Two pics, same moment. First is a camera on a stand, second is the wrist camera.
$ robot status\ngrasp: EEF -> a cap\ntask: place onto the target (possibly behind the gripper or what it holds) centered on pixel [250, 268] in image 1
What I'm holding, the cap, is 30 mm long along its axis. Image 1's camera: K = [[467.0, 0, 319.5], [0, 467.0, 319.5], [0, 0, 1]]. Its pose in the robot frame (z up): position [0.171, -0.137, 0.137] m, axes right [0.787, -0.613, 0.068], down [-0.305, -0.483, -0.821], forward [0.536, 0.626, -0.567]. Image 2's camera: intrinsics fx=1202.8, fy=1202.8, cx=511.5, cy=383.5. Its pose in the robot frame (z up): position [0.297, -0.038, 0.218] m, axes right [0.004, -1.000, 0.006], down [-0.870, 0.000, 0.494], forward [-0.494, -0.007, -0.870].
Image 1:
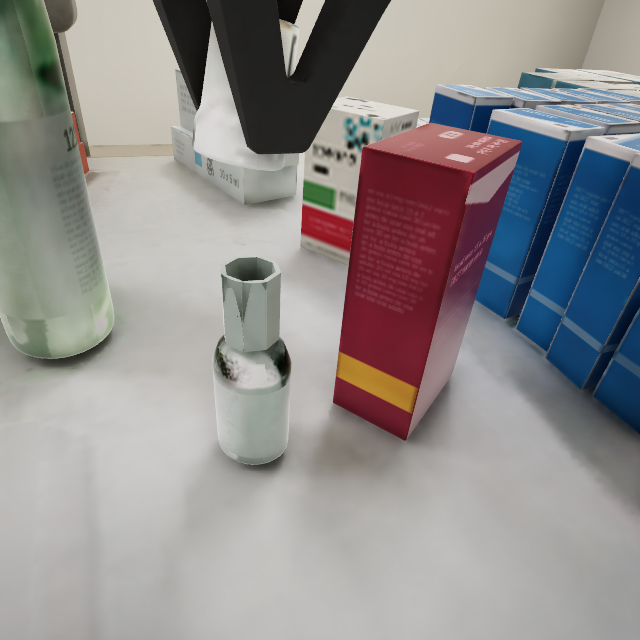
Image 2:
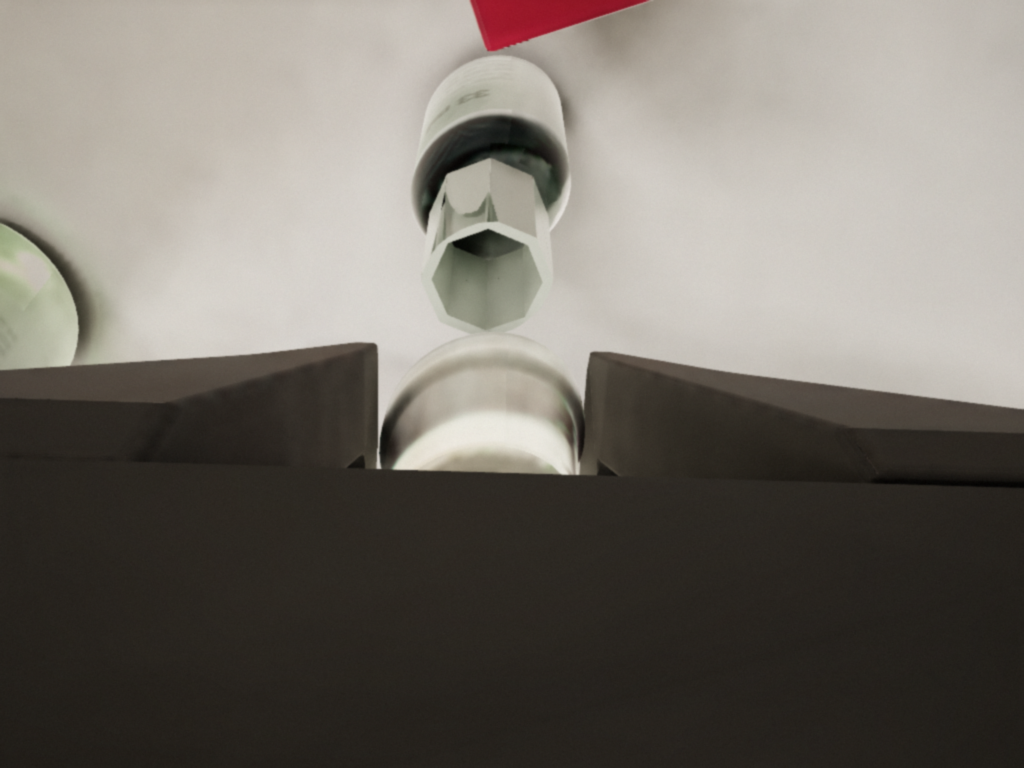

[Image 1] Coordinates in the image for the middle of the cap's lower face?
[238, 158]
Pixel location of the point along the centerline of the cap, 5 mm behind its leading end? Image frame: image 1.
[241, 136]
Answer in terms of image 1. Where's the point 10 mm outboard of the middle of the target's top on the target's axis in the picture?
[249, 235]
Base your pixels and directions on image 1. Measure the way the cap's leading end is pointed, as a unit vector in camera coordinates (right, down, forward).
[-0.22, 0.86, 0.46]
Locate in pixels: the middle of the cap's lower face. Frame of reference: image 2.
[483, 419]
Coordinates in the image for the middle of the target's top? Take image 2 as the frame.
[487, 280]
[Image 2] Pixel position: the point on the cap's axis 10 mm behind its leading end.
[481, 453]
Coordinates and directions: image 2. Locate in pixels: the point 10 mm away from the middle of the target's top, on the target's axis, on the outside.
[486, 314]
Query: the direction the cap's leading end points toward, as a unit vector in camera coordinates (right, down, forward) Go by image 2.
[-0.01, -0.32, 0.95]
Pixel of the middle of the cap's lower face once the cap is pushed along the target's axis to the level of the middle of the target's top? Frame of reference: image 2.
[486, 299]
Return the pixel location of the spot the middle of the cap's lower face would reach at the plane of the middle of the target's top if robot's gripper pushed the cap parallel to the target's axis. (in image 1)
[241, 270]
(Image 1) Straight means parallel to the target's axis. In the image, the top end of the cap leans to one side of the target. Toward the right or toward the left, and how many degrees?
Toward the right, 9°
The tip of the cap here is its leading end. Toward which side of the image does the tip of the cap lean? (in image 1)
Left
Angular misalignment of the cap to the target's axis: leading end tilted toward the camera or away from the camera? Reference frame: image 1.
toward
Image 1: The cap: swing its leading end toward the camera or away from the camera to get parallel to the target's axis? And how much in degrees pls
away, 5°
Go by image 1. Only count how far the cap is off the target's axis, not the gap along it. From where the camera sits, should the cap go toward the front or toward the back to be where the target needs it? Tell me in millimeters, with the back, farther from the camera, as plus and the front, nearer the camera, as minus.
+1 mm
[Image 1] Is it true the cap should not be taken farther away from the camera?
No
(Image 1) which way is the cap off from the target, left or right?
left
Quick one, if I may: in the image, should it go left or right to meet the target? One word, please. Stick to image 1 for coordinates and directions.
right
